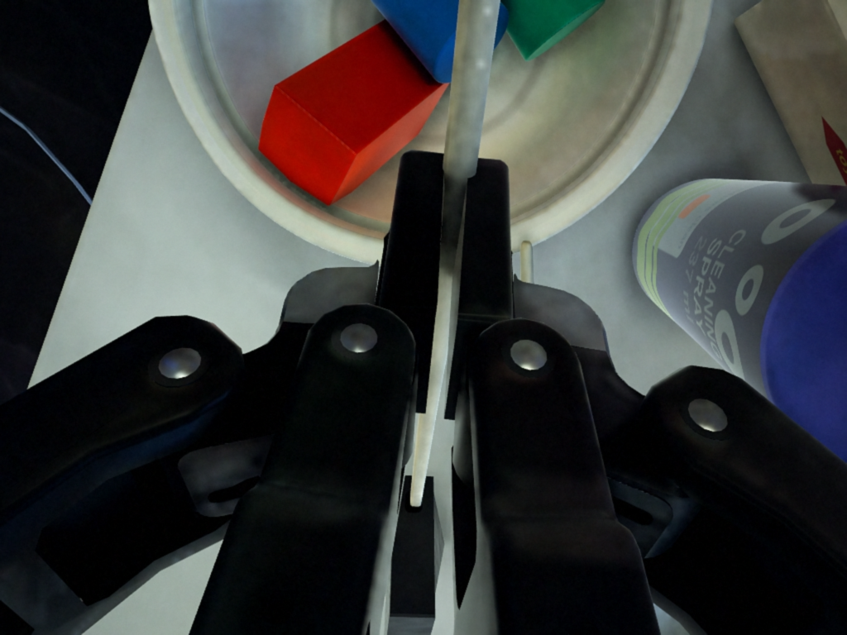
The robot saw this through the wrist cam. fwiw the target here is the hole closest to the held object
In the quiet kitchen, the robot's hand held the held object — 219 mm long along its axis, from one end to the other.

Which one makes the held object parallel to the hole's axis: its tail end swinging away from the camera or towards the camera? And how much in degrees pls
4 degrees away
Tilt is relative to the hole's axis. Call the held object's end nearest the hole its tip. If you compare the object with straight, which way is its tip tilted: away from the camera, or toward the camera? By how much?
Away from the camera, 4 degrees
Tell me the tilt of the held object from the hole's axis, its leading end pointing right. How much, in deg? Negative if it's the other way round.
1
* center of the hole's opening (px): (413, 501)
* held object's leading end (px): (415, 497)
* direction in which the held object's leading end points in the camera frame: [-0.06, 0.63, 0.78]
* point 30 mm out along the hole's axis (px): (421, 449)
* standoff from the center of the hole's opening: 3.3 mm
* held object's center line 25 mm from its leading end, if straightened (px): (422, 453)
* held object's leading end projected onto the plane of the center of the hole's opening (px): (415, 503)
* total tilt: 4 degrees
